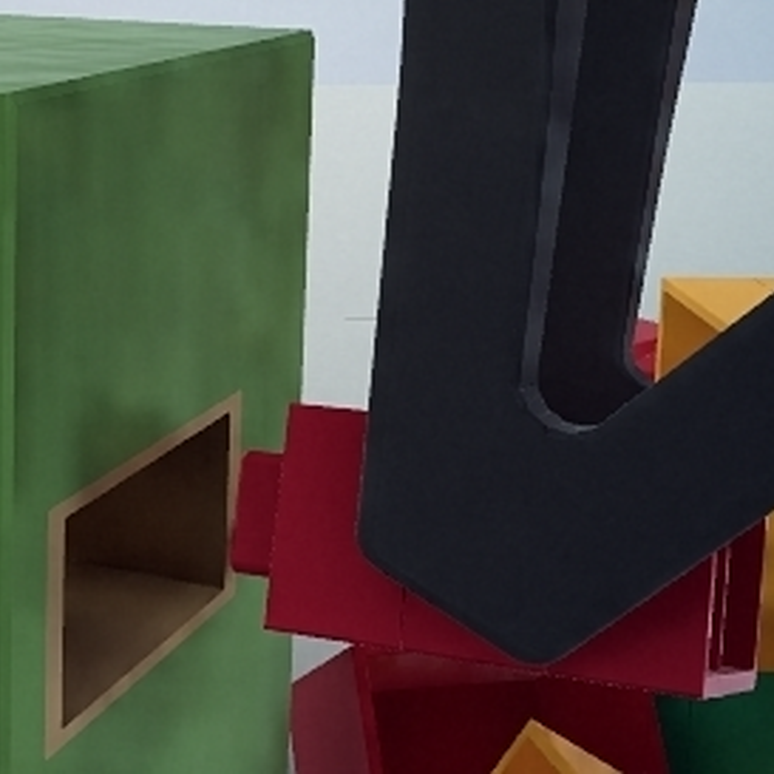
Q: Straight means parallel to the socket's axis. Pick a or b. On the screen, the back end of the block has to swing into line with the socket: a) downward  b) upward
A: a
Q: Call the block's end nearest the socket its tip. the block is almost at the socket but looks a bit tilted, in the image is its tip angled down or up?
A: its tip is angled down.
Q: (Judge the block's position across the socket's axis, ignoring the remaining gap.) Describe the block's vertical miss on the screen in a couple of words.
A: Too far up
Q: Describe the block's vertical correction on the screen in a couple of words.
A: Move it down
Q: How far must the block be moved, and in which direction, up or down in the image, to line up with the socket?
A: 4.8 mm down
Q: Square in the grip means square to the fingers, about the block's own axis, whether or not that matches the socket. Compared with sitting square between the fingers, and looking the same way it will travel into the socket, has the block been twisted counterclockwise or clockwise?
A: clockwise
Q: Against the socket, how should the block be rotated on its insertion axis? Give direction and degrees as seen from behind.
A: Anticlockwise 20°
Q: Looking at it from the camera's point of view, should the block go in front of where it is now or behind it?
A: behind
